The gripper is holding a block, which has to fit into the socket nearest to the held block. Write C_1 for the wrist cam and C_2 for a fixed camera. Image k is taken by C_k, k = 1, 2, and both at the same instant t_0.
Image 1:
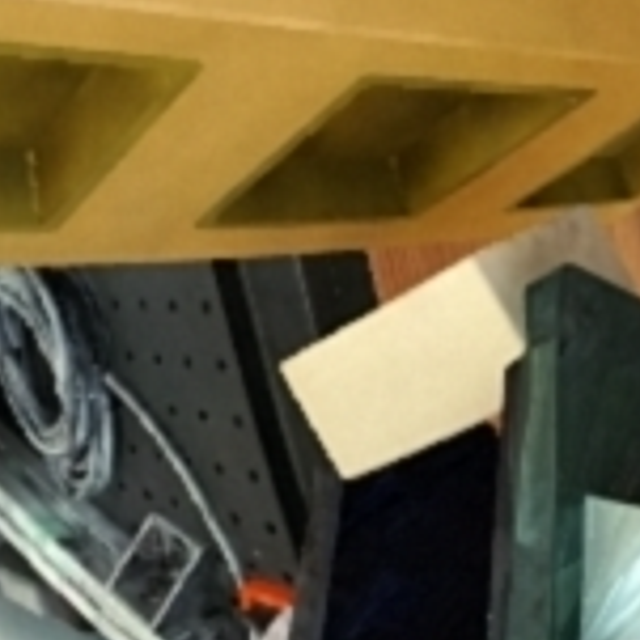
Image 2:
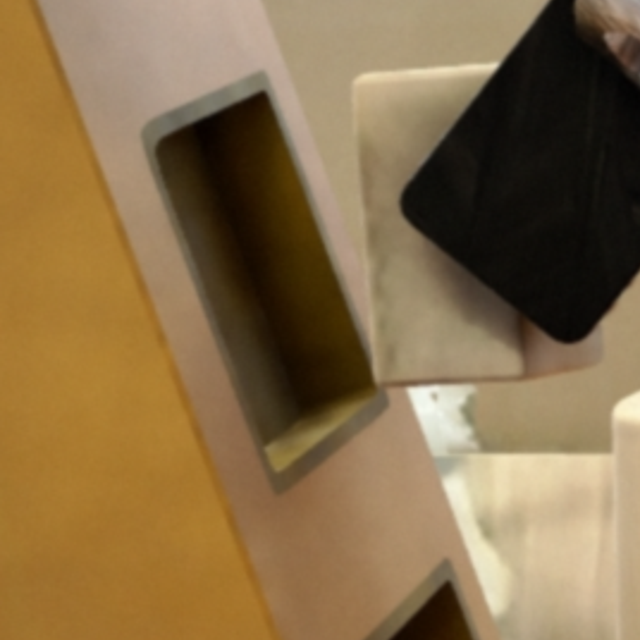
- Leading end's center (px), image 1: (435, 283)
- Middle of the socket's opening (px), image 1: (393, 162)
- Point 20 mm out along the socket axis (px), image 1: (450, 323)
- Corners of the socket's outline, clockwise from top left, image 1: (204, 224), (368, 84), (583, 97), (411, 215)
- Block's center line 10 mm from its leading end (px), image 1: (479, 360)
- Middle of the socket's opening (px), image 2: (270, 274)
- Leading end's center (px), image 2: (408, 229)
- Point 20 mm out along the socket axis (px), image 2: (455, 210)
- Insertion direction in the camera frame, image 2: [-0.91, 0.31, 0.29]
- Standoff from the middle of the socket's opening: 15.0 mm
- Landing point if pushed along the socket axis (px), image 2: (270, 276)
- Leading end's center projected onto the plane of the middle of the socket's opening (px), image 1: (394, 163)
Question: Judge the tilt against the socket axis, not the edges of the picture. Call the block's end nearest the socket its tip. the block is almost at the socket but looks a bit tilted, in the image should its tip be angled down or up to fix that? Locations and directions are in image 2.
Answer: its tip should be angled down.
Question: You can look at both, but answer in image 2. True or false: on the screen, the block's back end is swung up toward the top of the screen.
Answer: False
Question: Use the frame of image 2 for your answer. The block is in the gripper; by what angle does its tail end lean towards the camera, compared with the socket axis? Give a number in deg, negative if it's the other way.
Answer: -1
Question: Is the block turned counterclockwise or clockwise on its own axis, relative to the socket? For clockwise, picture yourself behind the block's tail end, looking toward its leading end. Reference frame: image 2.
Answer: Clockwise
